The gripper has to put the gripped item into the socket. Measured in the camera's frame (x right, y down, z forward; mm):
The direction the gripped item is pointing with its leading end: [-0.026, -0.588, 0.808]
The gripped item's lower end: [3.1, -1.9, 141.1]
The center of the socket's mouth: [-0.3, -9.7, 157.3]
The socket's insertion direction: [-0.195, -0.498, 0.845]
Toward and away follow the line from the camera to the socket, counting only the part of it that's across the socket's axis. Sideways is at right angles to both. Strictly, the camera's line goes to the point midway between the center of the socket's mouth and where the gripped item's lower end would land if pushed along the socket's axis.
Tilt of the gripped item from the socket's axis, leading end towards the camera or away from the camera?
Towards

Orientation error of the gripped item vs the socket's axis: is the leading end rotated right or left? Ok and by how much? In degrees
11° right

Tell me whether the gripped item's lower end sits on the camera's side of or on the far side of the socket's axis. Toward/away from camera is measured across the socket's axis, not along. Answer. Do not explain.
Camera's side
